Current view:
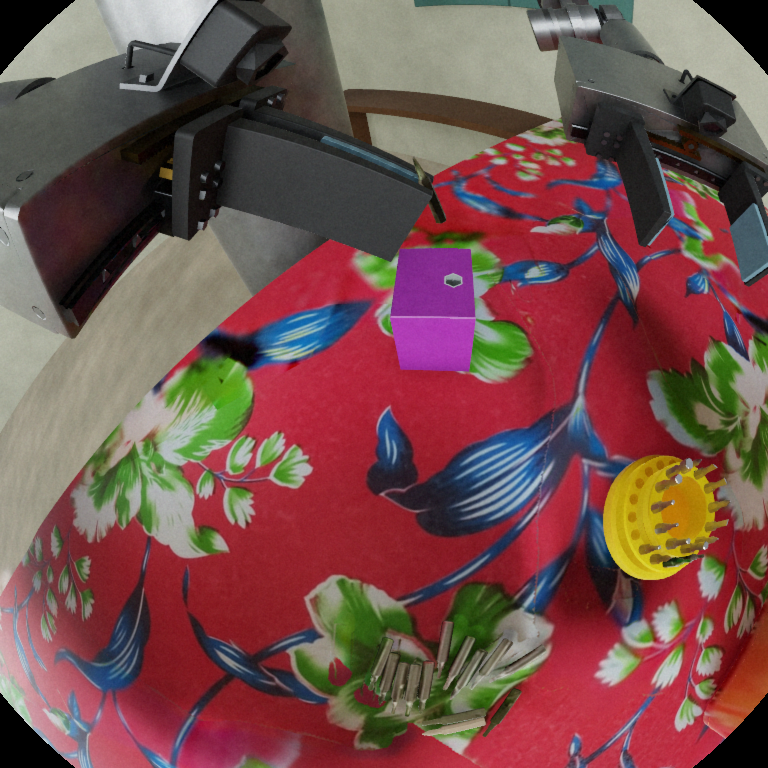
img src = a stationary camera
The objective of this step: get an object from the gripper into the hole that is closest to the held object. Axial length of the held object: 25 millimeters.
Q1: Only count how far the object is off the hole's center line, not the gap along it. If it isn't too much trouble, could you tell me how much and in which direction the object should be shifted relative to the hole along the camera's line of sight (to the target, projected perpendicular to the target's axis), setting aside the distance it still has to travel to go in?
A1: 2.4 mm away from the camera
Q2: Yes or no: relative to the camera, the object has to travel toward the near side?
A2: No
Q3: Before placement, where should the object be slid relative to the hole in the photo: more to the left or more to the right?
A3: It should be slid more to the right.
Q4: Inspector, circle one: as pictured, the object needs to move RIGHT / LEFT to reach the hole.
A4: Right
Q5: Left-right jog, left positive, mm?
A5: -4.0 mm
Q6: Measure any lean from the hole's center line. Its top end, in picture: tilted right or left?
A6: left
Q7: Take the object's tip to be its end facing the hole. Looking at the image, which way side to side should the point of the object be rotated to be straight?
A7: Left
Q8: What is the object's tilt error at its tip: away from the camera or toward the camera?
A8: The tip is off by 6° toward the camera.
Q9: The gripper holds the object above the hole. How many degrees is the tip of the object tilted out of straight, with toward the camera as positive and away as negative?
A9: +6°
